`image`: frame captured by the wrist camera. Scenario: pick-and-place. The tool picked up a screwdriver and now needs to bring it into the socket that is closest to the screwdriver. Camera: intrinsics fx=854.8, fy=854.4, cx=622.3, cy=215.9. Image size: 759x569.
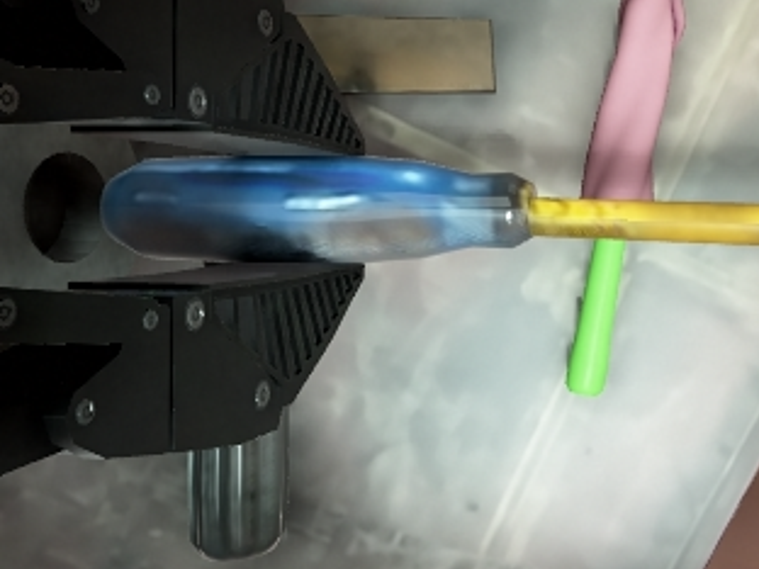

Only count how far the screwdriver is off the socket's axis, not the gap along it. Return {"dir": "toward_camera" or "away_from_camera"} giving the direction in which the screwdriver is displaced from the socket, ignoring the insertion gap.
{"dir": "away_from_camera"}

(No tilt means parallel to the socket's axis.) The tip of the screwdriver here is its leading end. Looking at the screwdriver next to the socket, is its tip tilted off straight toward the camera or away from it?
Its tip is tilted off toward the camera.
